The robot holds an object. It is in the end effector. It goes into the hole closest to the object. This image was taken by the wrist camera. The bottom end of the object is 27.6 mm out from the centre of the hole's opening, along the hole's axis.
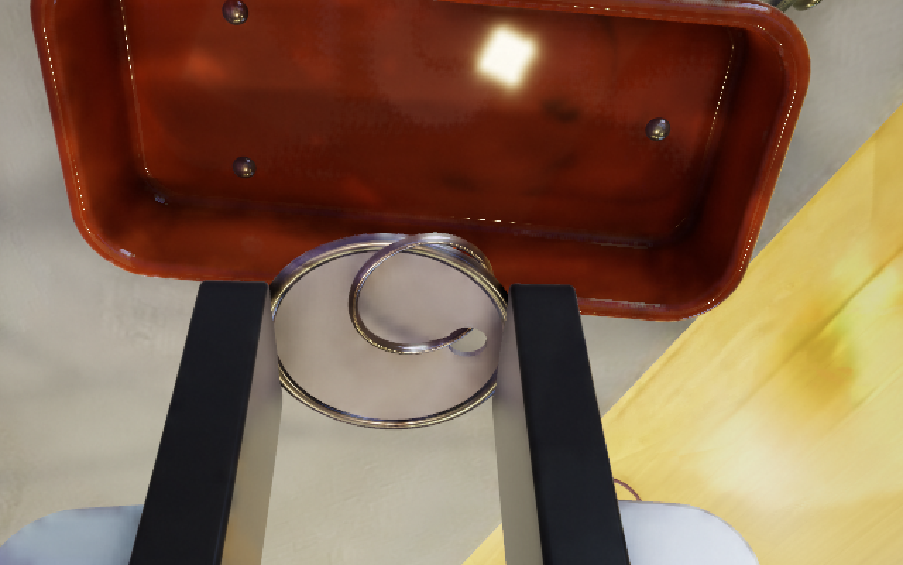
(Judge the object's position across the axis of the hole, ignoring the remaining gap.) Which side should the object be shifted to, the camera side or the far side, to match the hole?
The camera side, 8 mm.

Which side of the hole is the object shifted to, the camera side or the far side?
The far side, 8 mm.

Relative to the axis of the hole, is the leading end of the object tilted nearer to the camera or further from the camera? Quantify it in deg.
6 deg nearer

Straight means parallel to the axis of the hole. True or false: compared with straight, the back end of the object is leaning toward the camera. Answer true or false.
false

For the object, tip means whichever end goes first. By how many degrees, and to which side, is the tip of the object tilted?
5° to the left

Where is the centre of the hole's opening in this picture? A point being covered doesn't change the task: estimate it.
(414, 158)

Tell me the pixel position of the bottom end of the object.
(396, 327)

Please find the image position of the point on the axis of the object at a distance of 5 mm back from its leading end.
(396, 358)

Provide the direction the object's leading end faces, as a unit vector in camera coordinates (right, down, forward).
[-0.04, -0.66, 0.75]

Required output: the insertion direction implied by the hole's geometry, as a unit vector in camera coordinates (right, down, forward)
[0.04, -0.57, 0.82]

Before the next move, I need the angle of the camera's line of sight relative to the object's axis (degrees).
44

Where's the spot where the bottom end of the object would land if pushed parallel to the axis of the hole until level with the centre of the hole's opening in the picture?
(414, 209)

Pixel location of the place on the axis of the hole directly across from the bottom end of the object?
(395, 270)
